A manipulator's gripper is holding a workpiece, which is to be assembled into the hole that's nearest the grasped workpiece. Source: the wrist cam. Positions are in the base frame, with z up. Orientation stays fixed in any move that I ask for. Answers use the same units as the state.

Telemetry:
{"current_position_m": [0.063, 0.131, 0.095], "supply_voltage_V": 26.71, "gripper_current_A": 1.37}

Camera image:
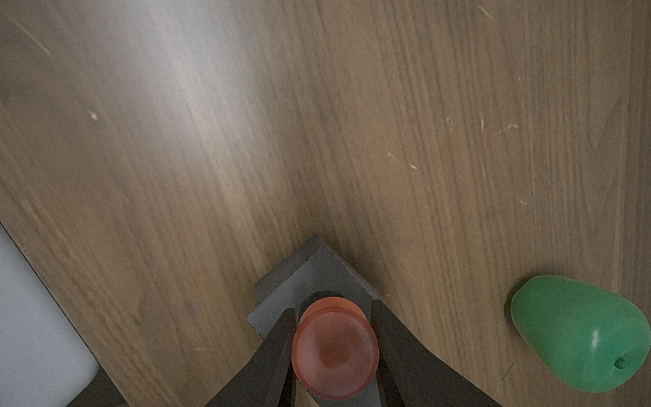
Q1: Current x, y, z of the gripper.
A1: [0.063, 0.131, 0.095]
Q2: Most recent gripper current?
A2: 1.37 A
